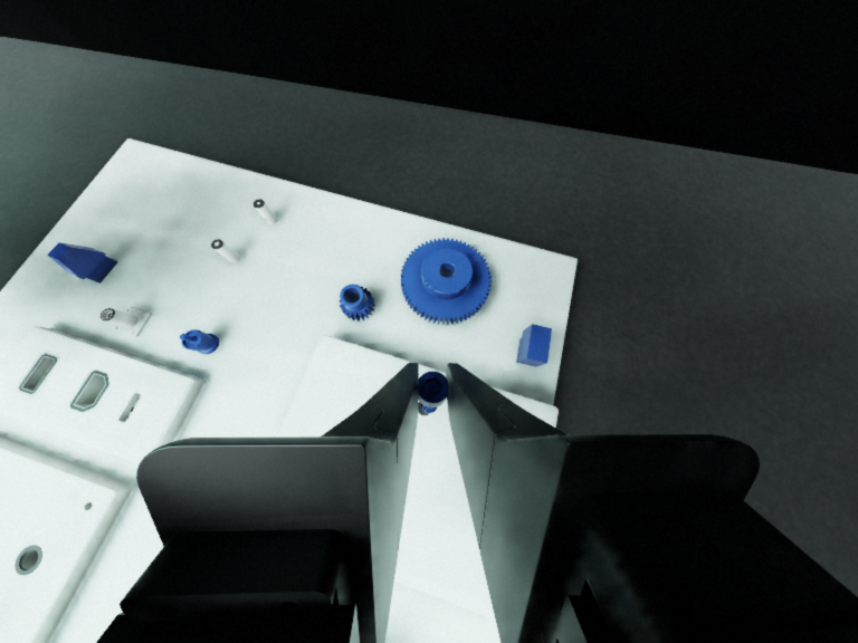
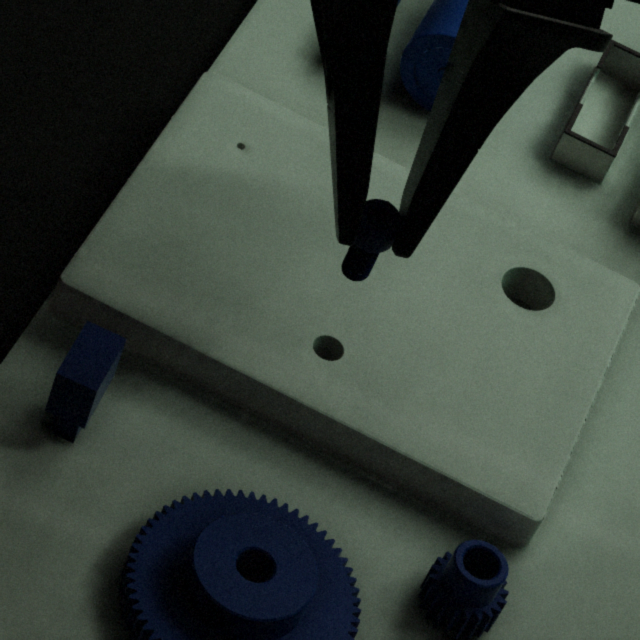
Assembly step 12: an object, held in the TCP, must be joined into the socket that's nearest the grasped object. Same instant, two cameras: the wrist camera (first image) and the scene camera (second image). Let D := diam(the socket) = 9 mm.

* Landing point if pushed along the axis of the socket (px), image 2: x=320, y=349
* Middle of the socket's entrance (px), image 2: x=328, y=347

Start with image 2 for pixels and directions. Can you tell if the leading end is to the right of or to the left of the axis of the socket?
Left

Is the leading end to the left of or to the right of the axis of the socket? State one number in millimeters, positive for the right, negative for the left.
-1.9
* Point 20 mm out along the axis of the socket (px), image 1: x=424, y=407
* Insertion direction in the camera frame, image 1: [-0.01, 0.29, 0.96]
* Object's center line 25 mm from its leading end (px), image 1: x=432, y=388
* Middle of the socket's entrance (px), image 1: x=424, y=407
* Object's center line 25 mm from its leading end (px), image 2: x=376, y=224
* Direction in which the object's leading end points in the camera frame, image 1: [-0.05, 0.50, 0.86]
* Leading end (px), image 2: x=355, y=269
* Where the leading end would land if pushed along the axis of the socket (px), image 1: x=428, y=404

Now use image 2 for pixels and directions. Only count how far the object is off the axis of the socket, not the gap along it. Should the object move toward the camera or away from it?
away

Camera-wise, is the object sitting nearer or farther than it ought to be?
nearer
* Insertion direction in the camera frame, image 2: [-0.27, 0.63, 0.72]

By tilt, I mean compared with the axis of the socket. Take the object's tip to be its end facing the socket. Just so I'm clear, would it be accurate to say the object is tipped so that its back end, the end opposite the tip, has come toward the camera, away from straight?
Yes

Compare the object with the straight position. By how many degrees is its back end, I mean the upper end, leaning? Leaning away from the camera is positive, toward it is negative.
-13°
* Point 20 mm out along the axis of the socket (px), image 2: x=348, y=302
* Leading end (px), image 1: x=429, y=404
